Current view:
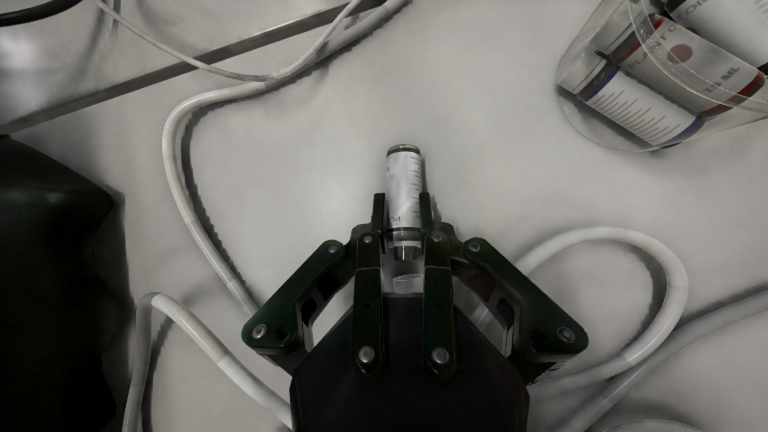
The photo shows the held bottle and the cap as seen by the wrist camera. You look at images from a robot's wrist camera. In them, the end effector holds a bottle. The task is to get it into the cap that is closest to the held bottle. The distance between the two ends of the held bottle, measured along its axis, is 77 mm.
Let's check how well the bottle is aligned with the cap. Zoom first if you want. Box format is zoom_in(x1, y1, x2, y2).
zoom_in(290, 170, 450, 330)
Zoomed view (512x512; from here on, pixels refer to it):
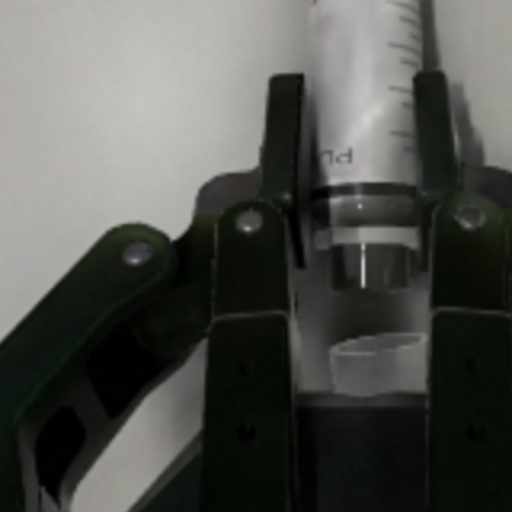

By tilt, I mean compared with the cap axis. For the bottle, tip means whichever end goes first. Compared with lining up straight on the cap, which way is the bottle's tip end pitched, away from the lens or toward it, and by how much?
Toward the lens, 7.2°

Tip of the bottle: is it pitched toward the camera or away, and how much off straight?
Toward, 7.2°

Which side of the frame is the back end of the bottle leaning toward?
Right

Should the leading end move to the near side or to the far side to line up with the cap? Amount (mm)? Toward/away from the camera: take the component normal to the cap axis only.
Unclear from this view: probably between 2.0 mm to the far side and 18.0 mm to the far side. A closer look or another angle would help.
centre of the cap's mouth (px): [379, 343]
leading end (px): [369, 291]
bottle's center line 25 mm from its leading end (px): [367, 169]
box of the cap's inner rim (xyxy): [337, 334, 421, 353]
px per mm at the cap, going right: 4.7
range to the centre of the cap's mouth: 17.1 cm
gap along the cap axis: 12.1 mm
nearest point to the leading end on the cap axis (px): [371, 286]
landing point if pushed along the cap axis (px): [378, 352]
